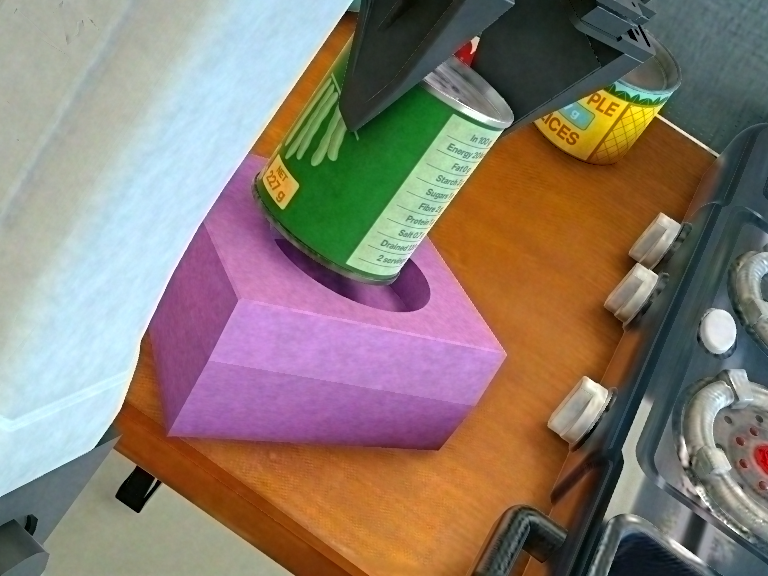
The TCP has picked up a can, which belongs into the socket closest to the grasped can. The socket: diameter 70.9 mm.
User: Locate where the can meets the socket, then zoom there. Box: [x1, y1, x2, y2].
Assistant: [90, 40, 460, 410]
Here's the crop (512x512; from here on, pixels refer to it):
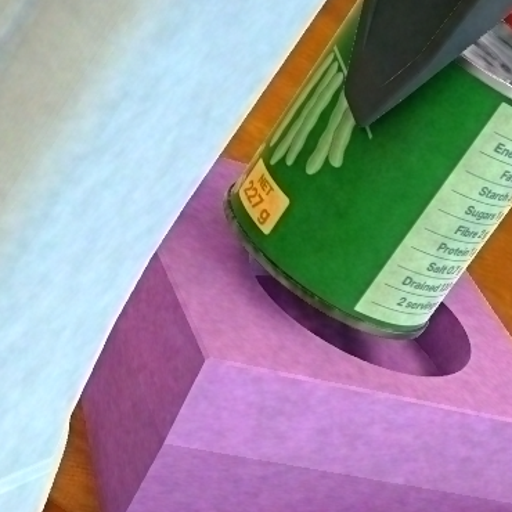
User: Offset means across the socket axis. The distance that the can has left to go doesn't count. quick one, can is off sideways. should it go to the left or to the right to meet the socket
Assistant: to the right
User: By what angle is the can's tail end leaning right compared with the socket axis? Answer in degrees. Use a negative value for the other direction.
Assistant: 7
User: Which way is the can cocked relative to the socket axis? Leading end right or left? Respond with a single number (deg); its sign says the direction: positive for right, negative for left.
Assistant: -7
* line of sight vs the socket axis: 66°
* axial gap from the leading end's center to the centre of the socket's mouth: 5.8 mm
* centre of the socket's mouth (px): x=361, y=300
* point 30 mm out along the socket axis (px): x=408, y=214
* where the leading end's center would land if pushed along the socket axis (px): x=316, y=278
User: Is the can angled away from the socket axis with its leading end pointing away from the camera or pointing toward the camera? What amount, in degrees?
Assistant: toward, 3°
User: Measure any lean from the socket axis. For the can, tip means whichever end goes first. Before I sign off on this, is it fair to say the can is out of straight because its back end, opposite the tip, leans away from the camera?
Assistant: Yes
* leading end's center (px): x=325, y=261
